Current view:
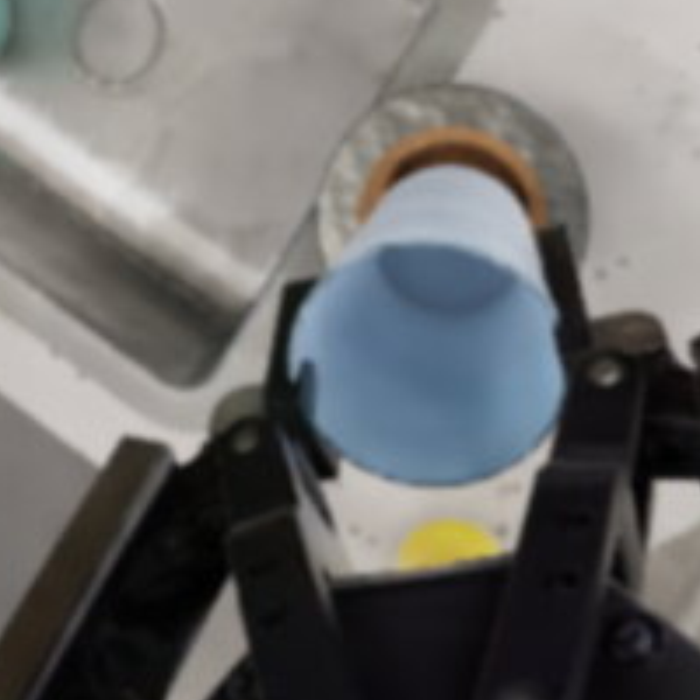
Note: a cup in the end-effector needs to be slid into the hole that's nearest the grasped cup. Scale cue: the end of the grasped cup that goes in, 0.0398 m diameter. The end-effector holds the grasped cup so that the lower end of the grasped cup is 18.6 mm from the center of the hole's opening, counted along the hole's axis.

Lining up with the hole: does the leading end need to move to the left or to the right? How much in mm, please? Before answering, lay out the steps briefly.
Leading end at (450, 241), hole at (451, 220)
Gap along the axis ≈ 18.6 mm
Pushed straight in, it lands at (454, 234)
Its miss has a component of 3.0 px to the right
Scale that way ≈ 3.9 px/mm
Offset = 3.0 / 3.9 = 0.8 mm
So: 0.8 mm left
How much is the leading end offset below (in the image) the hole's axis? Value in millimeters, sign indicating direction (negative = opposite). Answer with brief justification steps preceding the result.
Leading end at (450, 241), hole at (451, 220)
Gap along the axis ≈ 18.6 mm
Pushed straight in, it lands at (454, 234)
Its miss has a component of 14.0 px toward the bottom of the picture
Scale that way ≈ 3.89 px/mm
Offset = 14.0 / 3.89 = 3.6 mm
So: 3.6
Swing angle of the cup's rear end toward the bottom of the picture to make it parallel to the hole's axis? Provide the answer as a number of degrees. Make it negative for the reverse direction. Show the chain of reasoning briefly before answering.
Leading end at (450, 241)
50 mm back along its center line: (435, 331)
If it were straight, that would be at (434, 266)
The difference has a component of 66.4 px toward the bottom of the picture
At about 5.35 px/mm, that's 66.4 / 5.35 = 12.4 mm
Its rear end leans asin(12.4 / 50) = 14° that way, so its leading end points toward the top of the picture
So: -14
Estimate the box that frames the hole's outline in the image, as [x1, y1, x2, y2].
[372, 141, 531, 299]
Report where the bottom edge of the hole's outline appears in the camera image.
(451, 299)
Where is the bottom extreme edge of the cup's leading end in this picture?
(451, 314)
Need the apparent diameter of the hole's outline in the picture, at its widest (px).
159
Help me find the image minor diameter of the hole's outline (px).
156
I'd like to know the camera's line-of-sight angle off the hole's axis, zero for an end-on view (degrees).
5
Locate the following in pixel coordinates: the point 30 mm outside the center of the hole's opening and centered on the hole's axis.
(444, 230)
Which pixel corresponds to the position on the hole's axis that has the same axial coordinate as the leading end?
(447, 226)
